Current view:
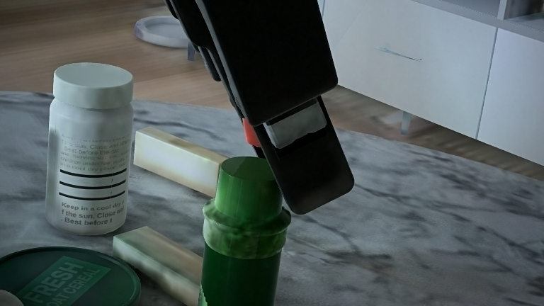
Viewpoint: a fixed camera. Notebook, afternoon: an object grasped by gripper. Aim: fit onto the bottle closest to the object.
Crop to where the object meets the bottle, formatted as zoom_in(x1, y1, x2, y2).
zoom_in(180, 20, 400, 240)
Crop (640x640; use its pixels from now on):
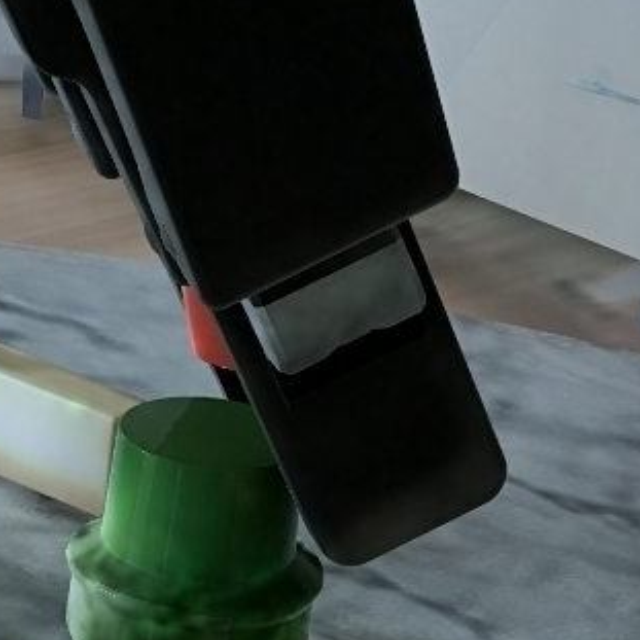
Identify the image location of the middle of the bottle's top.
x=212, y=431
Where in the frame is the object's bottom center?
x=298, y=330
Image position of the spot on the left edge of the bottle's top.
x=117, y=419
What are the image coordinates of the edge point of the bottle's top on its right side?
x=307, y=442
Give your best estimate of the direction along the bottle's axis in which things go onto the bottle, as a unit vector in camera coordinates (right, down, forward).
[-0.11, 0.92, 0.36]
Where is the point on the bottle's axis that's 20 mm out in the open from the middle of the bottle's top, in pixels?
x=233, y=257
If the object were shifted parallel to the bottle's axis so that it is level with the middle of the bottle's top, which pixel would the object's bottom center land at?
x=286, y=426
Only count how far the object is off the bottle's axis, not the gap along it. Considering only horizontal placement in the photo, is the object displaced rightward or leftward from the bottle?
It's displaced rightward.
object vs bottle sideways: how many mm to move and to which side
7.9 mm, left
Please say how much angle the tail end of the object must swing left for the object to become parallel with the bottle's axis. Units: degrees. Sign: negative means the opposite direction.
-15
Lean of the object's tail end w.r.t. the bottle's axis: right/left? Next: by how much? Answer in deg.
left, 15 deg
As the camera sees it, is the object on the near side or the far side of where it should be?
the far side
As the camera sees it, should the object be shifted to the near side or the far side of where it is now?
the near side
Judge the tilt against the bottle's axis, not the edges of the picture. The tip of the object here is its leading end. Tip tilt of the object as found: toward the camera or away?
As found, the tip is tilted 2° away from the camera.
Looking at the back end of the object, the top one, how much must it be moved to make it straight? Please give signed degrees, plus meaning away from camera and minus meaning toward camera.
+2°
